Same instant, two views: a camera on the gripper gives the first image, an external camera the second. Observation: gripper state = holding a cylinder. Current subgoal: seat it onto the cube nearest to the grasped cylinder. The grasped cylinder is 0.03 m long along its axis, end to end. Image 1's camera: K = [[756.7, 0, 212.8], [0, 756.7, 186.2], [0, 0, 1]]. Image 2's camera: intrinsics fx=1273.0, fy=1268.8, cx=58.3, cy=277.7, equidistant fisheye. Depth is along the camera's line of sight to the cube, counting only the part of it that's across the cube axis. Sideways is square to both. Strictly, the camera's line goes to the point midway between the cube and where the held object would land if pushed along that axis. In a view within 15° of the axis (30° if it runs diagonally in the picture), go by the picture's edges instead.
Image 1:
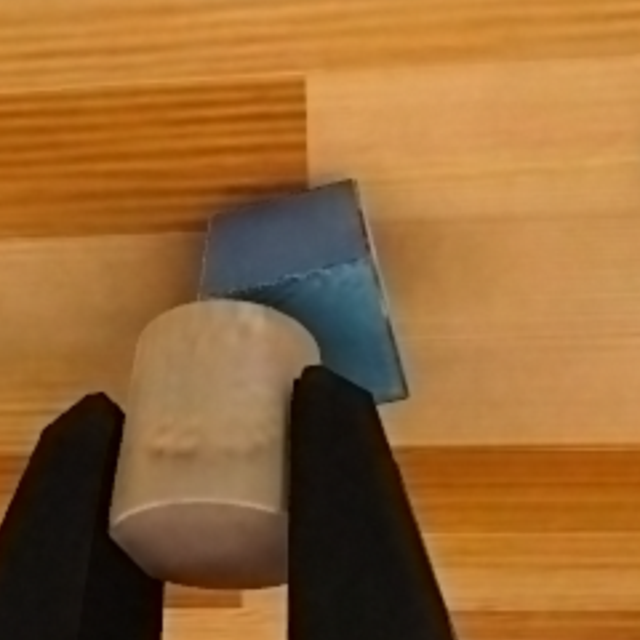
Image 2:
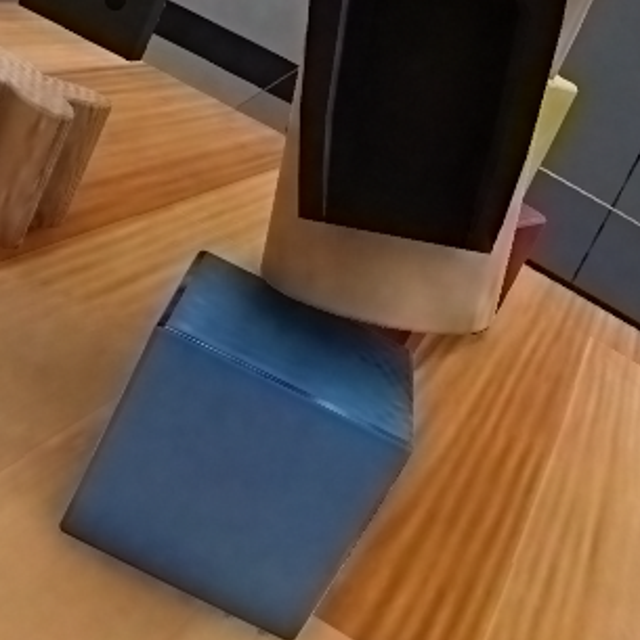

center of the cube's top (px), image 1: (307,351)
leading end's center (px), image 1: (228,354)
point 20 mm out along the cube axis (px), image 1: (314,444)
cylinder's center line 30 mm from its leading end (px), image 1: (216,547)
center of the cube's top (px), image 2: (299,338)
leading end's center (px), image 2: (376,297)
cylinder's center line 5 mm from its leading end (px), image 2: (385,257)
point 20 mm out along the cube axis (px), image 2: (377,184)
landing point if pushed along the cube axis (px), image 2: (358,331)
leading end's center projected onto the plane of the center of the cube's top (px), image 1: (229,334)
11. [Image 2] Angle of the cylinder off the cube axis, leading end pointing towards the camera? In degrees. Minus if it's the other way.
4
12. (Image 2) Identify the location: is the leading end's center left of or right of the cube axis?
right
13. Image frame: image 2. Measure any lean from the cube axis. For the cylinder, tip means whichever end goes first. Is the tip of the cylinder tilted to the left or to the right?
The tip is tilted to the right.
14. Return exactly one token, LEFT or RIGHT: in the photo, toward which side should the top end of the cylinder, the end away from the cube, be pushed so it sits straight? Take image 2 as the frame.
RIGHT
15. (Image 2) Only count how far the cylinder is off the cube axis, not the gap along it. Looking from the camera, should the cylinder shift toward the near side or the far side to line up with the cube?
Near side
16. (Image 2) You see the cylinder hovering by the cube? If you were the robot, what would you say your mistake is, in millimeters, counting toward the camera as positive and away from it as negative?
-12.0 mm
